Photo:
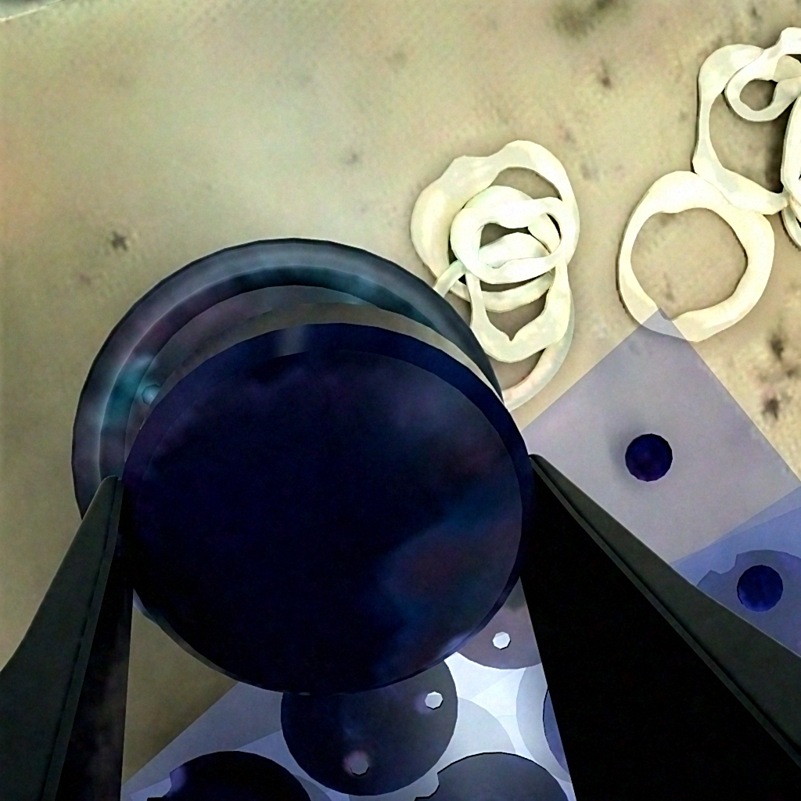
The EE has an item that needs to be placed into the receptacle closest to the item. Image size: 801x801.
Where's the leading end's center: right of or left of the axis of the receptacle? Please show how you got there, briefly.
Leading end at [329, 490], receptacle at [297, 459]
Gap along the axis ≈ 11.6 mm
Pushed straight in, it lands at [326, 477]
Its miss has a component of 29.4 px right
Scale that way ≈ 6.11 px/mm
Offset = 29.4 / 6.11 = 4.8 mm
=> Right

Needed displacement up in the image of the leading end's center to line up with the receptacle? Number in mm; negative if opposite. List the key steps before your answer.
Leading end at [329, 490], receptacle at [297, 459]
Gap along the axis ≈ 11.6 mm
Pushed straight in, it lands at [326, 477]
Its miss has a component of 18.7 px down in the image
Scale that way ≈ 6.02 px/mm
Offset = 18.7 / 6.02 = 3.1 mm
=> +3.1

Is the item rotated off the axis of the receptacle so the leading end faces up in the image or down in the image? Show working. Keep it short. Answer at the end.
Leading end at [329, 490]
10 mm back along its center line: [332, 521]
If it were straight, that would be at [332, 502]
The difference has a component of 19.1 px down in the image
At about 7.0 px/mm, that's 19.1 / 7.0 = 2.7 mm
Its tail end leans asin(2.7 / 10) = 16° that way, so its leading end points up in the image
=> Up
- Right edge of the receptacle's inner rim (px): [484, 456]
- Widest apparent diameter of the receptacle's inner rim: 383 px
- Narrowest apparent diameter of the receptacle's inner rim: 372 px
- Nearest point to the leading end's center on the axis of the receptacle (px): [297, 470]
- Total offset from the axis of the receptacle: 5.7 mm
